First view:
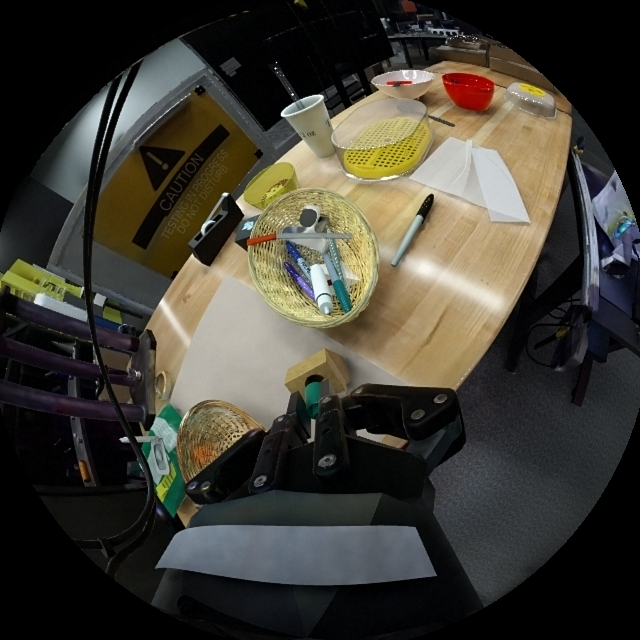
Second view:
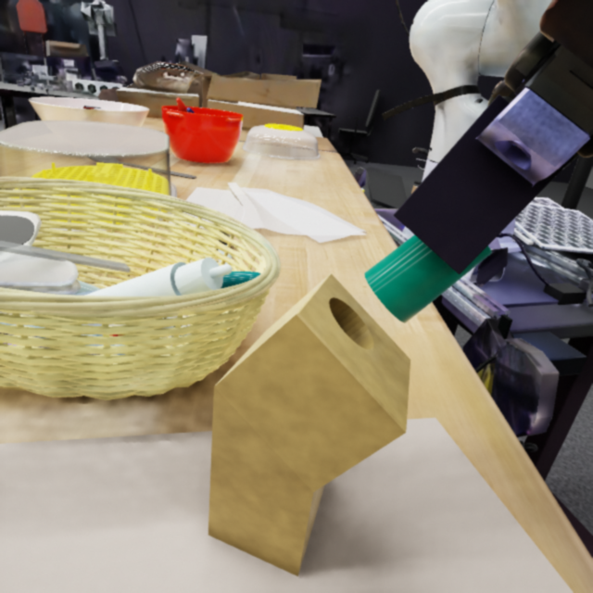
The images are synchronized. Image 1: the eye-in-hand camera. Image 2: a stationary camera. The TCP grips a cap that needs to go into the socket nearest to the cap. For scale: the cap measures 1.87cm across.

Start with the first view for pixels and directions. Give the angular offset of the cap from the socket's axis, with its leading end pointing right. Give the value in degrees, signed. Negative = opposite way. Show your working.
Leading end at x=315, y=391
30 mm back along its center line: x=318, y=411
If it were straight, that would be at x=315, y=411
The difference has a component of 2.8 px right
At about 1.39 px/mm, that's 2.8 / 1.39 = 2.0 mm
Its back end leans asin(2.0 / 30) = 4° that way, so its leading end points left
Final answer: -4
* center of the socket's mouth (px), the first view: x=315, y=384
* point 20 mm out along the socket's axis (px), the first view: x=315, y=395
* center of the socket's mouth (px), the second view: x=351, y=323
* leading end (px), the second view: x=385, y=297
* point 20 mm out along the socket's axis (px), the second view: x=402, y=281
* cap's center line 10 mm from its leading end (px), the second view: x=412, y=276
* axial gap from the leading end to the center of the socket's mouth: 13.0 mm
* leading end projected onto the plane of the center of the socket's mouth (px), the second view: x=352, y=324
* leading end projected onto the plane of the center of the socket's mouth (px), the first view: x=315, y=384
